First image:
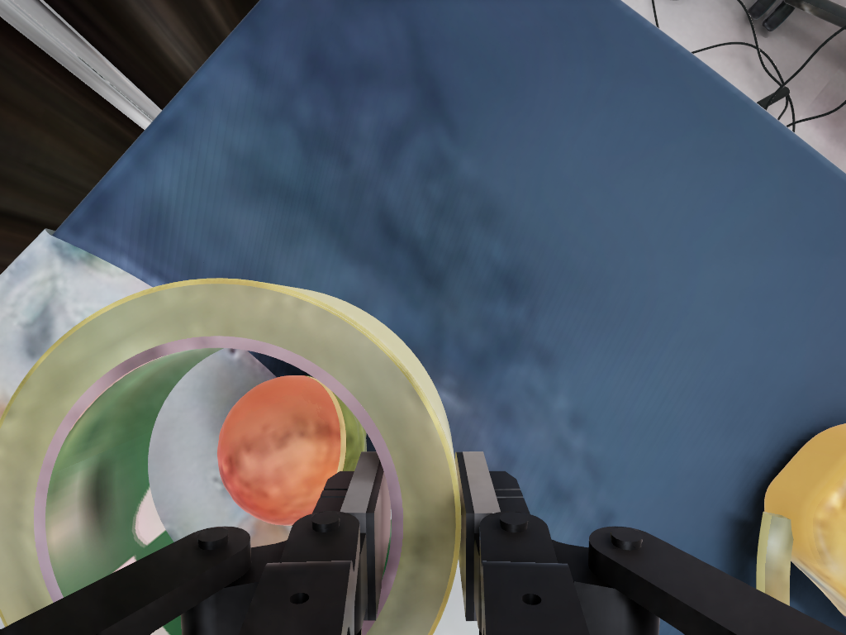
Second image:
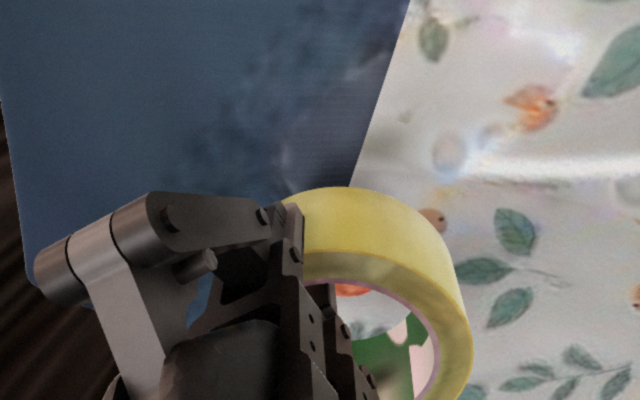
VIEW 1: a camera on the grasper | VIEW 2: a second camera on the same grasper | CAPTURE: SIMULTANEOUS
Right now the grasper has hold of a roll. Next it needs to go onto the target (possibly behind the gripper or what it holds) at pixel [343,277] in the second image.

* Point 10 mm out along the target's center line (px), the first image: [271, 470]
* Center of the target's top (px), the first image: [278, 463]
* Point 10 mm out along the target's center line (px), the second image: [340, 290]
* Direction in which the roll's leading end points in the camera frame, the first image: [0.02, -0.01, 1.00]
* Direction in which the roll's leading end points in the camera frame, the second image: [0.08, -0.48, 0.88]
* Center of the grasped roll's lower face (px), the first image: [274, 465]
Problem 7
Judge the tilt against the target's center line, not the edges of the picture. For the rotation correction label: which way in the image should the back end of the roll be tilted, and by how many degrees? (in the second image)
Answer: Left, 4.0°
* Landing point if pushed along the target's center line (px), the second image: [343, 277]
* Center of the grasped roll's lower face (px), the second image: [342, 283]
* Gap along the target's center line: 4.3 mm
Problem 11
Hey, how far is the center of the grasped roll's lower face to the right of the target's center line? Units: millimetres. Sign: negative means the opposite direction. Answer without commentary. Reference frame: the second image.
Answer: 0.1
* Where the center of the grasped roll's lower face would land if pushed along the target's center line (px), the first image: [277, 462]
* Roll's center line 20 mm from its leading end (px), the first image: [254, 485]
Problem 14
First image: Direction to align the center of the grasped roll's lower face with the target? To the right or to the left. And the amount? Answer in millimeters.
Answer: Right, 0.2 mm
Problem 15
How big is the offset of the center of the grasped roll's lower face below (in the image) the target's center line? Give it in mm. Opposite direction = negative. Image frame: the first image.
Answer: -0.1
